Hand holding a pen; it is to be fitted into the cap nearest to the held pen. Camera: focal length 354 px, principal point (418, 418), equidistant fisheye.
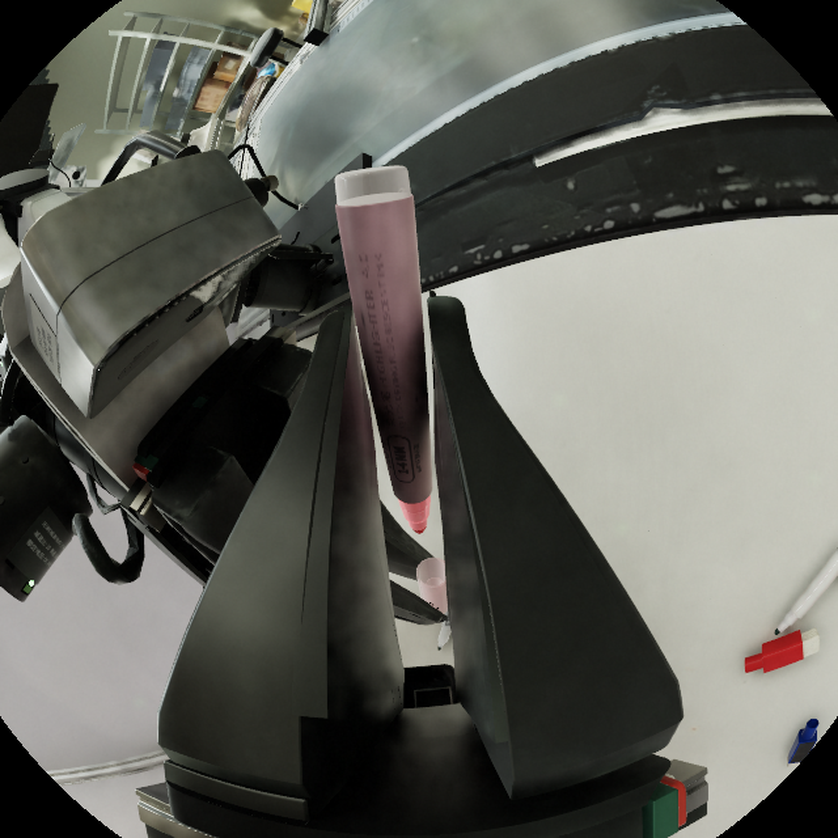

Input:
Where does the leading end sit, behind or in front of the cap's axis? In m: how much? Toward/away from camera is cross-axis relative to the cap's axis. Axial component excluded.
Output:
0.008 m behind
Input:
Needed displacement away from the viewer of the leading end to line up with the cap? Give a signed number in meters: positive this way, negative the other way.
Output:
-0.008
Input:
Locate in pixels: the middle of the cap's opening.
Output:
(433, 572)
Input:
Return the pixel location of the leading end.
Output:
(419, 531)
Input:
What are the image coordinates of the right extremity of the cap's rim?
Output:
(447, 570)
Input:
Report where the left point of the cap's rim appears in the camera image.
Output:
(418, 574)
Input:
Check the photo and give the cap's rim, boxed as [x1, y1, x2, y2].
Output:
[418, 559, 447, 585]
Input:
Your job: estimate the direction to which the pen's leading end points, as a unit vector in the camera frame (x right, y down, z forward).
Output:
[0.07, 0.72, 0.69]
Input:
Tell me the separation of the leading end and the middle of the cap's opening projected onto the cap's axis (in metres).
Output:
0.019
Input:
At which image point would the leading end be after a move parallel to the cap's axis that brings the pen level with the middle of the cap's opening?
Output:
(422, 554)
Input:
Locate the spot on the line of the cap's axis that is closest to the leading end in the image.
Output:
(430, 552)
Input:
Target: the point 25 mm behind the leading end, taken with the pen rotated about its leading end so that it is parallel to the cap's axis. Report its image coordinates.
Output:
(412, 490)
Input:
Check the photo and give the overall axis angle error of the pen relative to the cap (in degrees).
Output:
0
